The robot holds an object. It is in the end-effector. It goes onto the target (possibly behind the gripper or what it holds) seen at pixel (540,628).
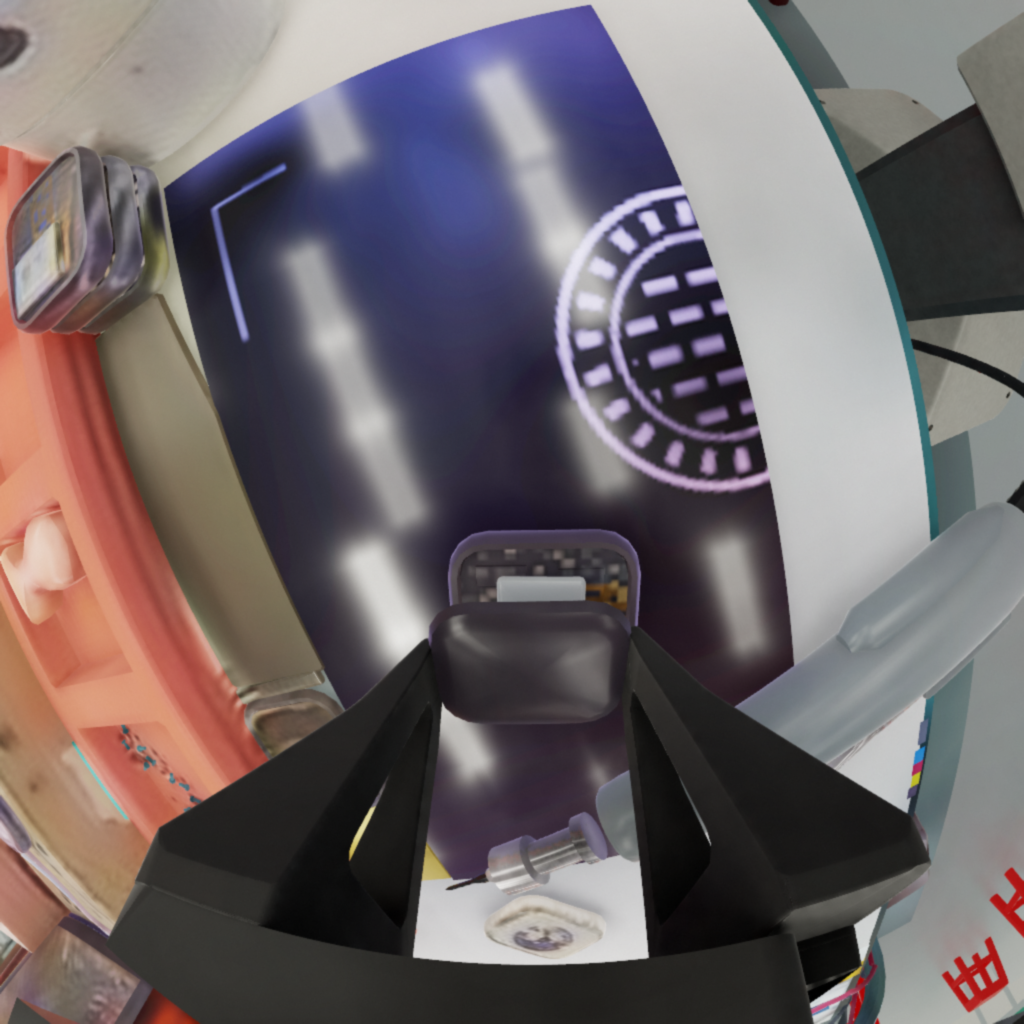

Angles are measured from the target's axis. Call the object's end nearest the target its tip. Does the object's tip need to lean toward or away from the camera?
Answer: It needs to lean away from the camera.
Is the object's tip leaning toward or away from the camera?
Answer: It's leaning toward the camera.
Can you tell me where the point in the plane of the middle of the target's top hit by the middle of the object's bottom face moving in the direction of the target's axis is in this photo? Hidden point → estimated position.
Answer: (531, 646)
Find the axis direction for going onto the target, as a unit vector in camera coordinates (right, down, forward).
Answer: [0.06, -0.24, 0.97]
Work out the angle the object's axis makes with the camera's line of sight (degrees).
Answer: 44 deg
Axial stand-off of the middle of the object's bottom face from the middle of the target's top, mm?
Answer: 7.9 mm
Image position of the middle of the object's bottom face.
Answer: (530, 664)
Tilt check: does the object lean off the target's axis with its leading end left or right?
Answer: left
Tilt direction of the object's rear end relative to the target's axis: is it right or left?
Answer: right
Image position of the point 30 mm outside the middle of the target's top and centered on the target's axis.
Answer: (539, 704)
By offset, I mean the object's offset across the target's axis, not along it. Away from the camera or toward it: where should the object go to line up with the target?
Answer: Toward it
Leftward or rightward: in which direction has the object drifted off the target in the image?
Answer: Leftward
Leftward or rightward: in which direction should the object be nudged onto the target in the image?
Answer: Rightward
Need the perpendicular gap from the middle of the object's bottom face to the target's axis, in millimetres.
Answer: 5.3 mm
